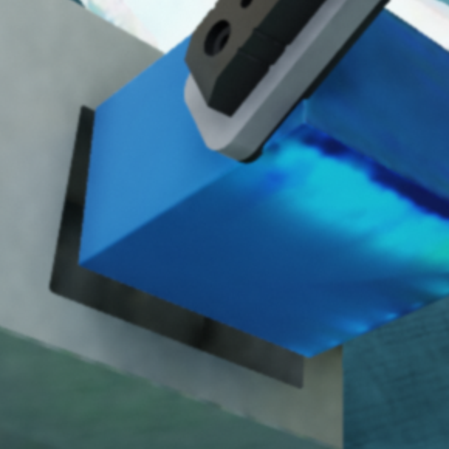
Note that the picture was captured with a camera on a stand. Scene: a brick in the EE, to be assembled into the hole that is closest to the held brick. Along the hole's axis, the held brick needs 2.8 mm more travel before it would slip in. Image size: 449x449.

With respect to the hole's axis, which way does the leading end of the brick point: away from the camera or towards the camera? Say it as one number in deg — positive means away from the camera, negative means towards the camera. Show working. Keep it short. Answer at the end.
If it were straight, the brick would be seen about 46° from end-on
It's seen about 48° from end-on
Its tail end leans 48 - 46 = 2° away from the camera, so its leading end points towards the camera
Answer: -2
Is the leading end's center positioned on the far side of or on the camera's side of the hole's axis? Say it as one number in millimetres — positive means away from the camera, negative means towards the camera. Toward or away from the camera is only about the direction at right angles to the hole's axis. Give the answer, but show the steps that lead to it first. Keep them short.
Leading end at (204, 235), hole at (194, 250)
Gap along the axis ≈ 2.8 mm
Pushed straight in, it lands at (196, 239)
Its miss has a component of 5.8 px away from the camera
Scale that way ≈ 3.24 px/mm
Offset = 5.8 / 3.24 = 1.8 mm
Answer: 1.8
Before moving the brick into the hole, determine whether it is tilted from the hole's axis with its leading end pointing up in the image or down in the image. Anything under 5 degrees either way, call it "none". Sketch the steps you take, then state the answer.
Leading end at (204, 235)
50 mm back along its center line: (375, 137)
If it were straight, that would be at (376, 153)
The difference has a component of 15.0 px up in the image
At about 5.33 px/mm, that's 15.0 / 5.33 = 2.8 mm
Its tail end leans asin(2.8 / 50) = 3° that way, so its leading end points down in the image
Answer: none
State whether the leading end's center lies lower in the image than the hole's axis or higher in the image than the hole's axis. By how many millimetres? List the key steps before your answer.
Leading end at (204, 235), hole at (194, 250)
Gap along the axis ≈ 2.8 mm
Pushed straight in, it lands at (196, 239)
Its miss has a component of 9.0 px up in the image
Scale that way ≈ 4.6 px/mm
Offset = 9.0 / 4.6 = 2.0 mm
Answer: 2.0 mm higher
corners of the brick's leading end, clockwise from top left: (94, 106), (304, 211), (310, 359), (76, 266)
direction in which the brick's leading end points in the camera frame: [-0.66, 0.46, 0.59]
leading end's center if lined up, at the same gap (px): (203, 246)
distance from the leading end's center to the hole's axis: 2.6 mm
